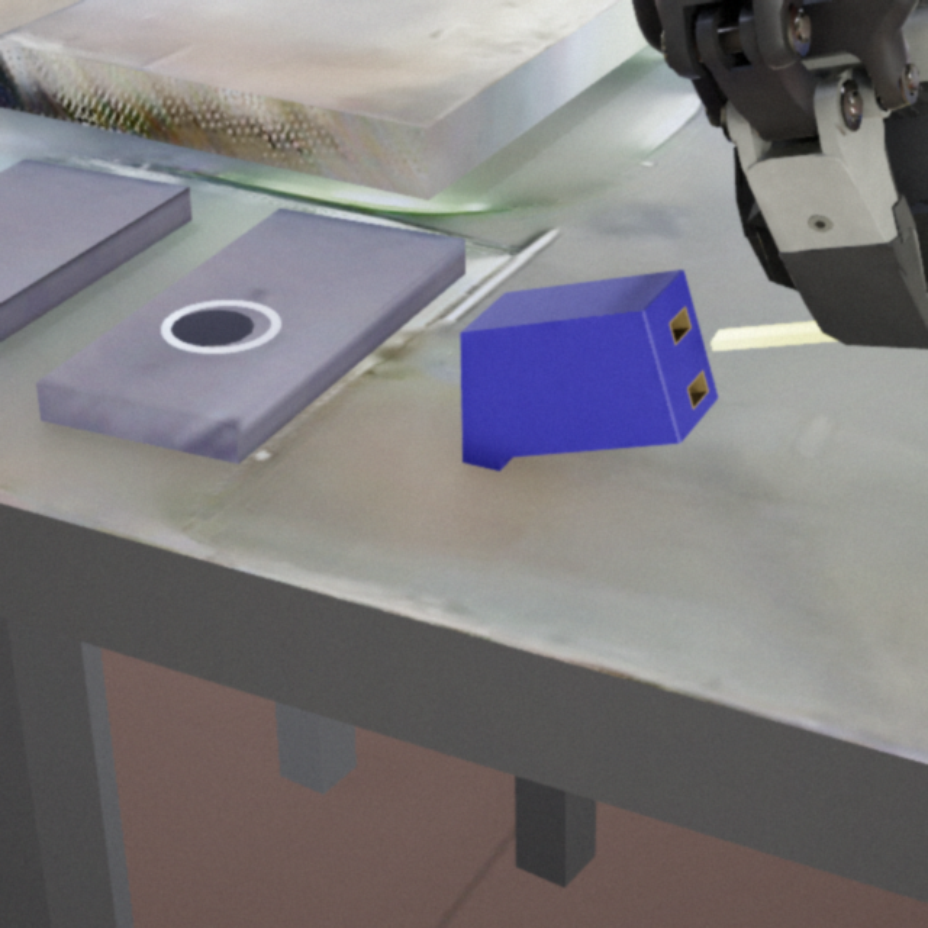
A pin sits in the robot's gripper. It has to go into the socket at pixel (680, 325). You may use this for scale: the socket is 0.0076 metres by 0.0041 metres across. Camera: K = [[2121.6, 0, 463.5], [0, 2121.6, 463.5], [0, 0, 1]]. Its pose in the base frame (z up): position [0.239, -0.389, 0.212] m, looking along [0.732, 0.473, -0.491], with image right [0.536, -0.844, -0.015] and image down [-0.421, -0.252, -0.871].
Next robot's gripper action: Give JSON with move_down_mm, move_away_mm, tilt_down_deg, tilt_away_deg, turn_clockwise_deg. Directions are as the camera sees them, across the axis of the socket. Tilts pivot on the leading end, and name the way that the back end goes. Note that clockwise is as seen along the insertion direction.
{"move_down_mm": -3.6, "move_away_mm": -10.3, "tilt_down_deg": -1, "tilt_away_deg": -1, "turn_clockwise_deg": 6}
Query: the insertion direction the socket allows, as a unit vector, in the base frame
[-0.10, 0.95, -0.30]
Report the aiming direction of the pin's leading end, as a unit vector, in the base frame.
[-0.11, 0.95, -0.28]
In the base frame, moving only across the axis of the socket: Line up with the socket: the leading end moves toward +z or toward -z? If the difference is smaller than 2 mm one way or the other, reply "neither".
+z
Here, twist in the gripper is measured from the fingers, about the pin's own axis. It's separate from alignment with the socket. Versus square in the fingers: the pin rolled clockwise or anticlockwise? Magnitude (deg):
5.2° anticlockwise
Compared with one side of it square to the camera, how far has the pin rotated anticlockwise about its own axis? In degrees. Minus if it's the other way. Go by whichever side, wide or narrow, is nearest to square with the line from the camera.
27.5
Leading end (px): (716, 340)
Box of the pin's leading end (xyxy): [710, 329, 721, 351]
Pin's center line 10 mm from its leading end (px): (763, 336)
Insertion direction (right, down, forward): [-0.85, 0.07, 0.52]
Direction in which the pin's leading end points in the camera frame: [-0.86, 0.05, 0.51]
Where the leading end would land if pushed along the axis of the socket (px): (704, 341)
